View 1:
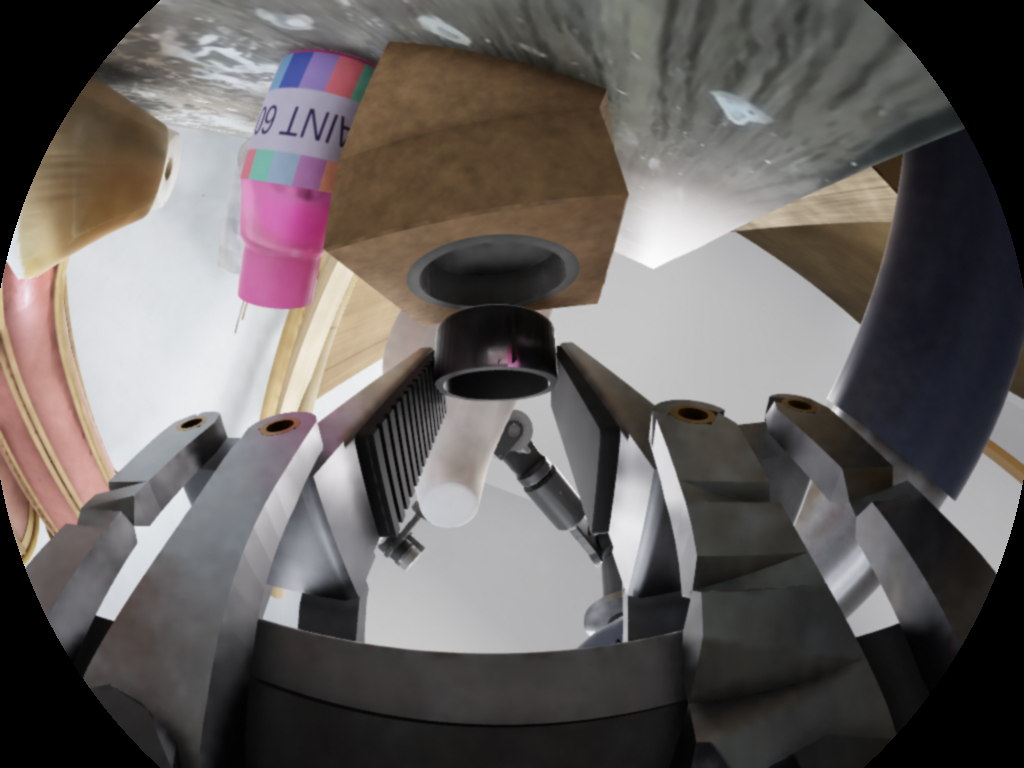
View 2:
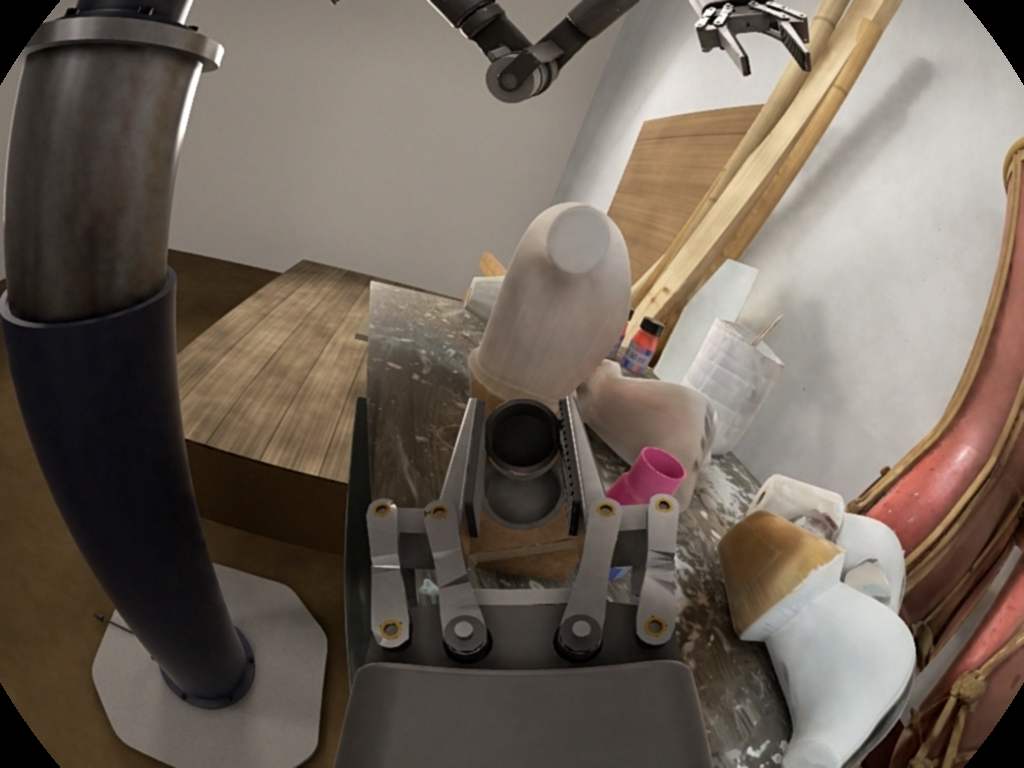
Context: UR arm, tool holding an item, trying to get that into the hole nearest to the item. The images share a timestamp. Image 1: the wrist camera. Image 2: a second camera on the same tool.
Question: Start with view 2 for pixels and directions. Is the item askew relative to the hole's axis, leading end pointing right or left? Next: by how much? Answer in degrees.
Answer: Left, 2°

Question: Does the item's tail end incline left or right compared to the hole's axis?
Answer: Right

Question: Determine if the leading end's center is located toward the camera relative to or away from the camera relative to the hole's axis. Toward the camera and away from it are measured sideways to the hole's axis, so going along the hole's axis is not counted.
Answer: Away

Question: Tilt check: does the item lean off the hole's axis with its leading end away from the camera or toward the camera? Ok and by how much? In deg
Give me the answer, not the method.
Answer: Away, 9°
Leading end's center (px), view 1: [495, 330]
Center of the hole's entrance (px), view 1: [493, 279]
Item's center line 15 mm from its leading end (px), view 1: [496, 378]
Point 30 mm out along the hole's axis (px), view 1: [503, 397]
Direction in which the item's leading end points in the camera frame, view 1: [-0.04, -0.96, 0.28]
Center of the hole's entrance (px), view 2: [522, 486]
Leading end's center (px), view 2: [522, 445]
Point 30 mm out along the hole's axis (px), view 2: [517, 464]
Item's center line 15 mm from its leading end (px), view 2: [522, 436]
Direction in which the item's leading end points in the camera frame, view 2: [0.04, 0.42, 0.91]
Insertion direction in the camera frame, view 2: [0.09, 0.54, 0.84]
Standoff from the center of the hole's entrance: 8.0 mm
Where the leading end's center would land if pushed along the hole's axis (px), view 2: [524, 451]
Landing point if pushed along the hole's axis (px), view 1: [493, 305]

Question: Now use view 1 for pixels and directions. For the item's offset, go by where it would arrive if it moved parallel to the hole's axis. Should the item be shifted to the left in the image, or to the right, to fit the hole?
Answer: It should be shifted to the right.

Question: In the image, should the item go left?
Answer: No

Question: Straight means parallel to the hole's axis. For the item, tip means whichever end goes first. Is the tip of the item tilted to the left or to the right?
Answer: The tip is tilted to the right.

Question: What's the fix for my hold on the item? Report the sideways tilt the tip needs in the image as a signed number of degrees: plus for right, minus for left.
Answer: -3°
